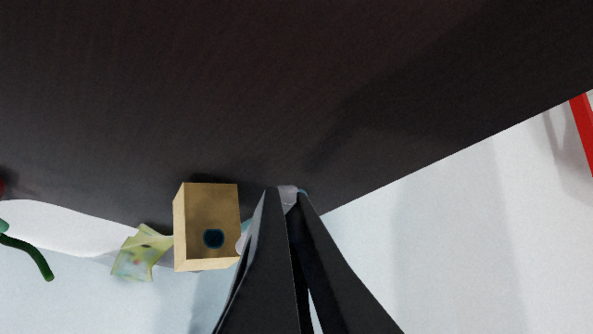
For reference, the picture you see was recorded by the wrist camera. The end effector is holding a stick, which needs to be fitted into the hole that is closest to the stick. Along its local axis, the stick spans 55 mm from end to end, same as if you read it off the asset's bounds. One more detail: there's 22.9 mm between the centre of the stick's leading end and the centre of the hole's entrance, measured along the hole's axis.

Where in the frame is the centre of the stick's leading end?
(244, 246)
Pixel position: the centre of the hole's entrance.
(214, 237)
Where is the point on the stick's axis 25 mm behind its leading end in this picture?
(260, 227)
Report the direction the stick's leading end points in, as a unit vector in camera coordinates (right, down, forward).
[-0.34, 0.46, 0.82]
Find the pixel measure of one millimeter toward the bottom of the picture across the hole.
2.1
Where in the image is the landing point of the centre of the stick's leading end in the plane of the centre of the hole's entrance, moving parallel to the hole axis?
(228, 258)
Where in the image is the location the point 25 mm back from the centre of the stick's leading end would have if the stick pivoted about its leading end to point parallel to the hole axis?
(266, 230)
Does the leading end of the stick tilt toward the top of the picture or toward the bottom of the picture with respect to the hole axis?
Down
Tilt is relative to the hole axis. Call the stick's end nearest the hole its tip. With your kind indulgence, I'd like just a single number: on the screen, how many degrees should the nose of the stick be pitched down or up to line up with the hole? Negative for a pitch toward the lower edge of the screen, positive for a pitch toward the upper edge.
+3°
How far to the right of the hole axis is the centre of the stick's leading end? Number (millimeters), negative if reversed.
8
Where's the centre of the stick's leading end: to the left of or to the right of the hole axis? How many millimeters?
8 mm right
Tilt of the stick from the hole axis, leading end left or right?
Right
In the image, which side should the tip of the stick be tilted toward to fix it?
Left
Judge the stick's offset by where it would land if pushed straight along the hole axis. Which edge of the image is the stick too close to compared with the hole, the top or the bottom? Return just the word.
bottom
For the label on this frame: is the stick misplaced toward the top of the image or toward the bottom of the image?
Bottom
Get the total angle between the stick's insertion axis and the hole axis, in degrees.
6
